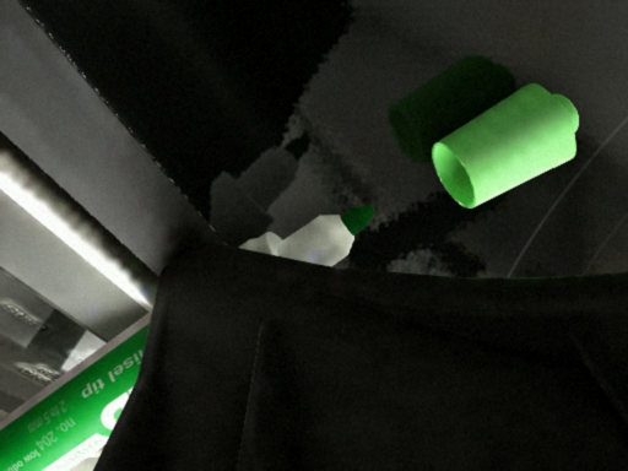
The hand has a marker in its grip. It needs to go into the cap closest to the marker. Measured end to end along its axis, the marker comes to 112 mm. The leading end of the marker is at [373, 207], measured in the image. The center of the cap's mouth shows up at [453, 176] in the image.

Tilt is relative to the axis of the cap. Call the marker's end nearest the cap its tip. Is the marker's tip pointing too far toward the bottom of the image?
No

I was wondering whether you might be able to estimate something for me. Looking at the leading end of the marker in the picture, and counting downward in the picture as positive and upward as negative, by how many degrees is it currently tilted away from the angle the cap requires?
-5.3°

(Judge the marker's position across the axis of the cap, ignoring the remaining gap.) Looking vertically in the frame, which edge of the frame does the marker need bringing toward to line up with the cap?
The bottom edge

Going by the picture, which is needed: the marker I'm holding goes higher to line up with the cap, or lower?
lower

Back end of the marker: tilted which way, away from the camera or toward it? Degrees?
Away from the camera, 15.6°

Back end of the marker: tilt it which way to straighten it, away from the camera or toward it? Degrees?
Toward the camera, 15.6°

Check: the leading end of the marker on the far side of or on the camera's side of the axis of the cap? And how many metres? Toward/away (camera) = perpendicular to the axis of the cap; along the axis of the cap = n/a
Camera's side, 0.0105 m

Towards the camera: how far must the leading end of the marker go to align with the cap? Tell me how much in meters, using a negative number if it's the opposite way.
-0.0105
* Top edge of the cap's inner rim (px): [436, 146]
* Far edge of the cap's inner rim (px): [442, 181]
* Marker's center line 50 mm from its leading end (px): [170, 349]
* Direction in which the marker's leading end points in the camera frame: [0.80, -0.57, -0.18]
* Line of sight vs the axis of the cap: 68.6°
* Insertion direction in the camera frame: [0.87, -0.49, 0.09]
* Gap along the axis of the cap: 0.0204 m
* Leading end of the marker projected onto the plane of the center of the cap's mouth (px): [465, 155]
